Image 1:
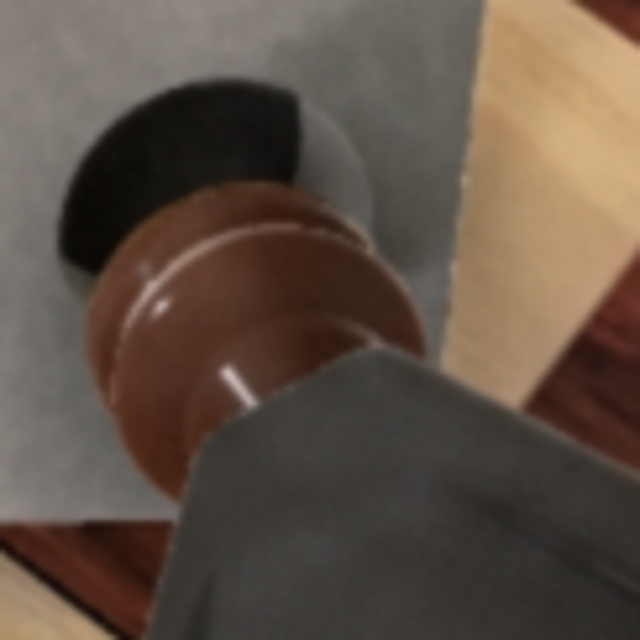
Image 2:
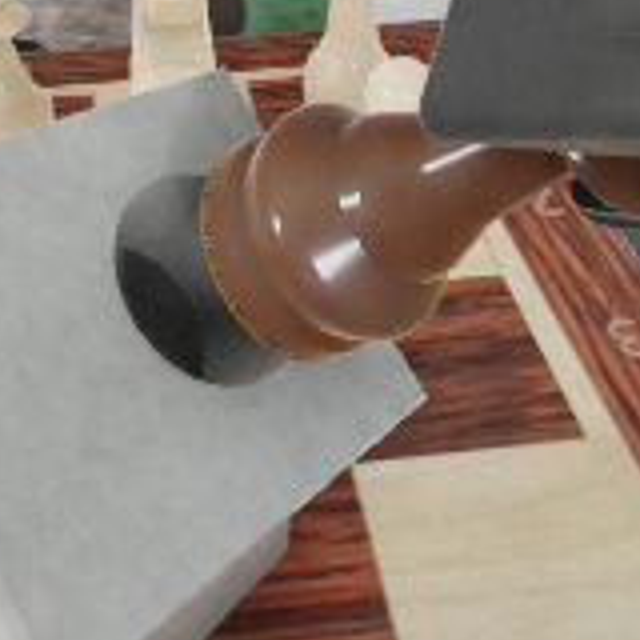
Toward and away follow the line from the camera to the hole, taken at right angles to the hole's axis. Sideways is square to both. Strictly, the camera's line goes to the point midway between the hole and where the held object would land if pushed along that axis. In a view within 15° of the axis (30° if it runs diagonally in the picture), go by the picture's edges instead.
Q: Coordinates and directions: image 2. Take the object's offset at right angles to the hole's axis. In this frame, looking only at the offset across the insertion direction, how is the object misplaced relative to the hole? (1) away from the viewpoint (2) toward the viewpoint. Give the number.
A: 2

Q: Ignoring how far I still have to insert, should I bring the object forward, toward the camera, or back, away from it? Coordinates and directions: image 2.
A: I should bring it back.

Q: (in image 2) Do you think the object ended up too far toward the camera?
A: Yes

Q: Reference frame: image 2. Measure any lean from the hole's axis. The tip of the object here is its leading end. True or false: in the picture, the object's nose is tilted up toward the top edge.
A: True

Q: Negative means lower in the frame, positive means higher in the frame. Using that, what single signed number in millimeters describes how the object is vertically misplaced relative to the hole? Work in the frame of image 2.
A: -1.5 mm

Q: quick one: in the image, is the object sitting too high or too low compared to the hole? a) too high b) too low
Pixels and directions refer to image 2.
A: b

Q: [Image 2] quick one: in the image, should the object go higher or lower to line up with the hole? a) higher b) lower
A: a

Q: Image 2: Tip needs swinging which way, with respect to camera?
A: Away from the camera.
